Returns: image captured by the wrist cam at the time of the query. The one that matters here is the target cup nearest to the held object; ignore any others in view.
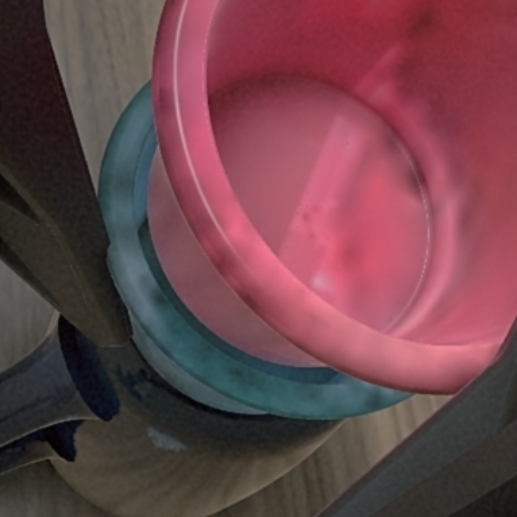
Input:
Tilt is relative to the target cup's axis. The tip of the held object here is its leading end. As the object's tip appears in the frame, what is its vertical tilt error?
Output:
Tip tilted up
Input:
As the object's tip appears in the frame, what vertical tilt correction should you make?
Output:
Tip tilted down
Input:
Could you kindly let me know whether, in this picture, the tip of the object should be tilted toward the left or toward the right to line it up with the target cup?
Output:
The tip should be tilted toward the right.
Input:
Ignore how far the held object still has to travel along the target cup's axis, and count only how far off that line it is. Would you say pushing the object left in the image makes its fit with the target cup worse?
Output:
Yes
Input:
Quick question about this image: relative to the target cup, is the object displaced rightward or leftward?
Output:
It's displaced leftward.
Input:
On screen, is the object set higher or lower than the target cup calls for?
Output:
lower
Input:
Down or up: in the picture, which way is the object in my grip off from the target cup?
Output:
down
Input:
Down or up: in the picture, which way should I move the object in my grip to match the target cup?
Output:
up
